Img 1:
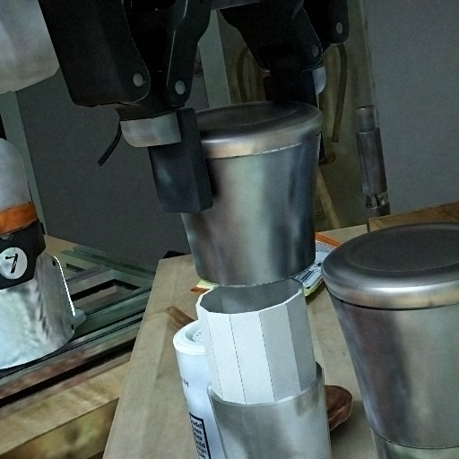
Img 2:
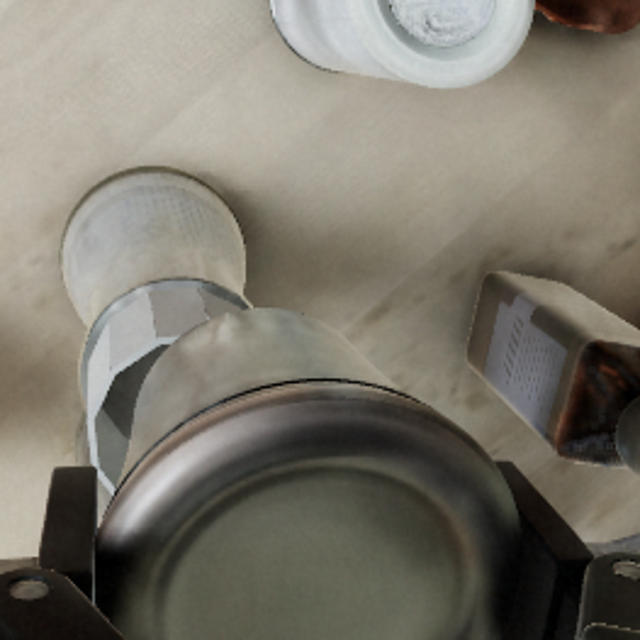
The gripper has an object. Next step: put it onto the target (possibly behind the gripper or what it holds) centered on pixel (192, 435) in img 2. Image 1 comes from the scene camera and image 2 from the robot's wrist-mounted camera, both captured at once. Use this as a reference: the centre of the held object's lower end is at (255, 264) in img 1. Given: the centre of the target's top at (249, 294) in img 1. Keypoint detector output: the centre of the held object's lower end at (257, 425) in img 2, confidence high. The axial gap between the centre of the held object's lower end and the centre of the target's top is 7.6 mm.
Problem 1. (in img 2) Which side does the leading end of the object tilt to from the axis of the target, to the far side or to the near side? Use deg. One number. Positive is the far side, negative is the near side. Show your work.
Leading end at (257, 425)
50 mm back along its center line: (302, 568)
If it were straight, that would be at (304, 550)
The difference has a component of 16.9 px to the far side
At about 5.73 px/mm, that's 16.9 / 5.73 = 2.9 mm
Its back end leans asin(2.9 / 50) = 3° that way, so its leading end points to the near side
Final answer: -3

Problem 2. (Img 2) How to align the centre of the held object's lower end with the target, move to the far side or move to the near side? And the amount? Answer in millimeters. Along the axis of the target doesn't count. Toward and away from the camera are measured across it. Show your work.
Img 2: leading end at (257, 425), target at (192, 435)
Img 1: leading end at (255, 264), target at (249, 294)
Let g be the gap along the axis, d the offset away from img 2's camera, and s the offset to the right in img 2
s ≈ 12.9 mm
In img 2 it looks 0.9 mm out along the axis: 0.39 g + 0.92 d - 0.08 s = 0.9
In img 1 it looks 11.2 mm out along the axis: 0.94 g - 0.15 d + 0.3 s = 11.2
Solving: g = 7.6 mm, d = -1.1 mm
Final answer: Far side, 1.1 mm

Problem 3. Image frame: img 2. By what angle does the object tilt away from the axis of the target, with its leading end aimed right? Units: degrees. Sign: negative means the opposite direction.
1

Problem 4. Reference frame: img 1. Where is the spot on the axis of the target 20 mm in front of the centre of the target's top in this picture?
(240, 245)

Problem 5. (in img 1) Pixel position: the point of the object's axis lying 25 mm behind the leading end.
(248, 205)

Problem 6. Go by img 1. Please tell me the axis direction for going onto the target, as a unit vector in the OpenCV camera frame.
[0.18, 0.95, 0.26]

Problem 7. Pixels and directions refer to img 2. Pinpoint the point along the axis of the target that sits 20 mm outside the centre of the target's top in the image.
(201, 476)

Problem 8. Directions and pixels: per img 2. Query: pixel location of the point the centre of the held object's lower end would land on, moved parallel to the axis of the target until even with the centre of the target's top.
(252, 411)

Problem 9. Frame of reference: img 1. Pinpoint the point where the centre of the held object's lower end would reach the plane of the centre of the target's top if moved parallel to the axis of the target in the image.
(259, 282)
